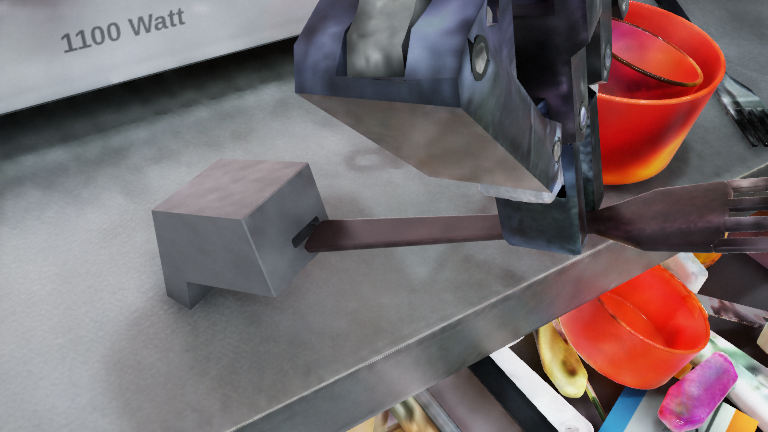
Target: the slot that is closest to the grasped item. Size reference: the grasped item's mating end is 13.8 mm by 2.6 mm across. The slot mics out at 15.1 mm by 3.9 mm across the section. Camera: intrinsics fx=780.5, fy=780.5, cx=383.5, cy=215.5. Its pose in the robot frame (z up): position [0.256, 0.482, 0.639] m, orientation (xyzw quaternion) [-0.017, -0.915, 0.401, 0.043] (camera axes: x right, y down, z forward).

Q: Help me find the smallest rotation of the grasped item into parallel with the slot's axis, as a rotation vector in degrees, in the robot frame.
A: [-5, -5, -2]
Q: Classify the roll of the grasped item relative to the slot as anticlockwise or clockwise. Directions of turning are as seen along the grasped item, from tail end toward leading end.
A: Anticlockwise
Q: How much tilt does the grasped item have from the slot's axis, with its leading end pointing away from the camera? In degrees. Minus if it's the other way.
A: 3
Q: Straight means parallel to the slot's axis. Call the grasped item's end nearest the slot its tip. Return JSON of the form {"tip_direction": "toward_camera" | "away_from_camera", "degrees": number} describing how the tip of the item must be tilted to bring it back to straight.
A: {"tip_direction": "toward_camera", "degrees": 3}
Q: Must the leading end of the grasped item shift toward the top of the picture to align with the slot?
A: Yes
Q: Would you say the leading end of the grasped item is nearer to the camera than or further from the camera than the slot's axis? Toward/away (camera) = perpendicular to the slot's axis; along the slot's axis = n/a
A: Nearer
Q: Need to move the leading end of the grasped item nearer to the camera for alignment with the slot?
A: No
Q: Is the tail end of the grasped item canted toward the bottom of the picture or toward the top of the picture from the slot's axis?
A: Up
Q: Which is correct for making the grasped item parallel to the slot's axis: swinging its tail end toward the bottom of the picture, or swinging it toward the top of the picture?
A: Down
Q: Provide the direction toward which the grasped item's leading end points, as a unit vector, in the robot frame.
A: [0.74, -0.46, -0.50]
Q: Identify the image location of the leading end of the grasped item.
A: [311, 236]
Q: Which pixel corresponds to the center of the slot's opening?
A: [306, 232]
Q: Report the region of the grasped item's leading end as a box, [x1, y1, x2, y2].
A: [300, 220, 322, 253]
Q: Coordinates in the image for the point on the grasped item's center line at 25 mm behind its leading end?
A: [370, 233]
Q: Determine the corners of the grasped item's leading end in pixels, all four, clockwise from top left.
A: [318, 220], [322, 225], [304, 253], [300, 248]
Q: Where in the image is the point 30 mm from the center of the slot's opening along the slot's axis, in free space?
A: [378, 239]
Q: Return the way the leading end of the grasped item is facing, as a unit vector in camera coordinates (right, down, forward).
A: [-0.80, 0.06, 0.60]
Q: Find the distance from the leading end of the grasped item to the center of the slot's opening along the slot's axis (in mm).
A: 3.7
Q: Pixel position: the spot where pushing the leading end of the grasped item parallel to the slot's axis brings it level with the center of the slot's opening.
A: [303, 235]
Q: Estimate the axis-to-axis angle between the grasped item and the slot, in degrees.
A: 8
